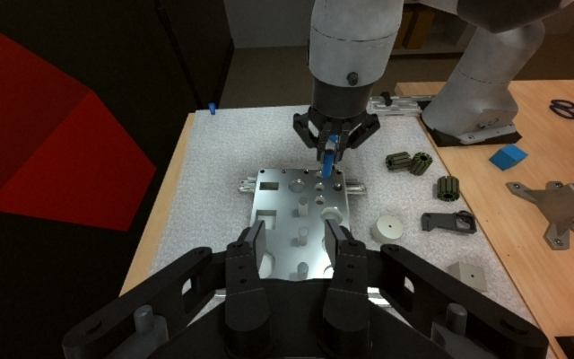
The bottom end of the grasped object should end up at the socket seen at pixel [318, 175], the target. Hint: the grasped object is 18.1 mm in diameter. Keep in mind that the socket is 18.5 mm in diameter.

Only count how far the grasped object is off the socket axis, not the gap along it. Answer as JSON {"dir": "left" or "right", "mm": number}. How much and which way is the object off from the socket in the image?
{"dir": "right", "mm": 13.2}

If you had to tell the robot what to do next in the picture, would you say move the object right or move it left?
I'd say move it left.
